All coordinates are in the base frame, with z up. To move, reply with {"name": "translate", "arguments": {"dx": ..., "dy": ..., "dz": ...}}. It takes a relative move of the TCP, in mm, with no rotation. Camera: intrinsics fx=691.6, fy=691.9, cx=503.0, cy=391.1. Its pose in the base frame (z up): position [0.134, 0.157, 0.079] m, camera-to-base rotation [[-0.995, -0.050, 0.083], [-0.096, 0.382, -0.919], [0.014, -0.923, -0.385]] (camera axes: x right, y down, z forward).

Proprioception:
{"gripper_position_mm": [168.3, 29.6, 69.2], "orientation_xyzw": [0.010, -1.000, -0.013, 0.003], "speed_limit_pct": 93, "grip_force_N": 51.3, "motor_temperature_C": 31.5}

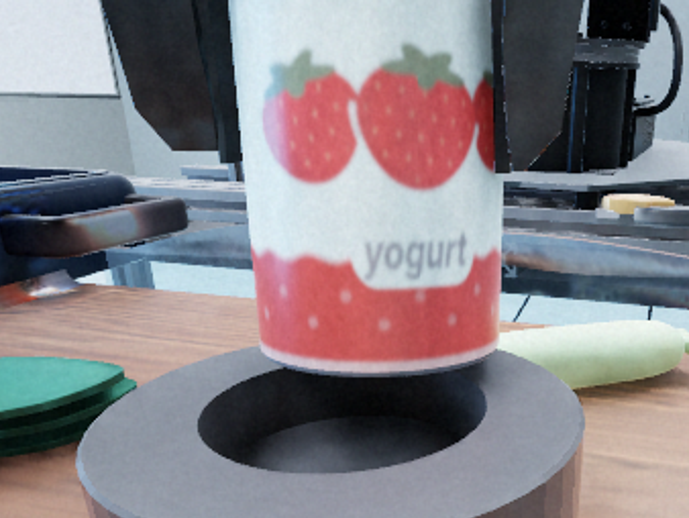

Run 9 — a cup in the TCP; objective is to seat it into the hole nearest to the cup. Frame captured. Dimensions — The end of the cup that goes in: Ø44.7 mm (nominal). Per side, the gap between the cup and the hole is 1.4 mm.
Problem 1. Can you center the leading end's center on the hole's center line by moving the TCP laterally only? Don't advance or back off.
{"name": "translate", "arguments": {"dx": 1.6, "dy": 18.3, "dz": 0.0}}
